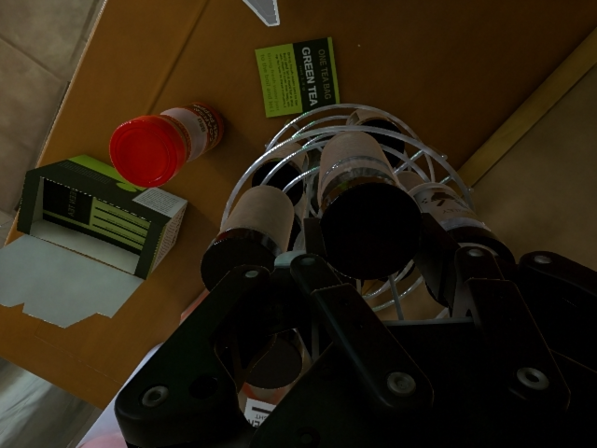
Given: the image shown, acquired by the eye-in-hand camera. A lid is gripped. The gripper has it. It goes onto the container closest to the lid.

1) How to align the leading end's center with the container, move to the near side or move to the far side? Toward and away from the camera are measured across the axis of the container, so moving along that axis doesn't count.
near side
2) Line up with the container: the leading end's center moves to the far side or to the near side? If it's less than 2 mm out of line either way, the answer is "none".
near side
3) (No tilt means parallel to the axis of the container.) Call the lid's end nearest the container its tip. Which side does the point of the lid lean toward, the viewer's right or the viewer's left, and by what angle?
The viewer's left, 6°
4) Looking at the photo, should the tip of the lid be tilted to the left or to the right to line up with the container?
To the right.
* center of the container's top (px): (359, 197)
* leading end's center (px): (365, 224)
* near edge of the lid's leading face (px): (355, 177)
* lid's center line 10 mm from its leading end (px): (370, 232)
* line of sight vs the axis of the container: 21°
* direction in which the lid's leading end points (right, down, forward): [-0.02, -0.36, 0.93]
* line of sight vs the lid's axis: 24°
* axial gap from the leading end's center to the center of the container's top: 0.0283 m
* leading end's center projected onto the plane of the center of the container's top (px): (361, 201)
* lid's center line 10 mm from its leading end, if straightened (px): (367, 233)
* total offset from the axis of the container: 0.0027 m
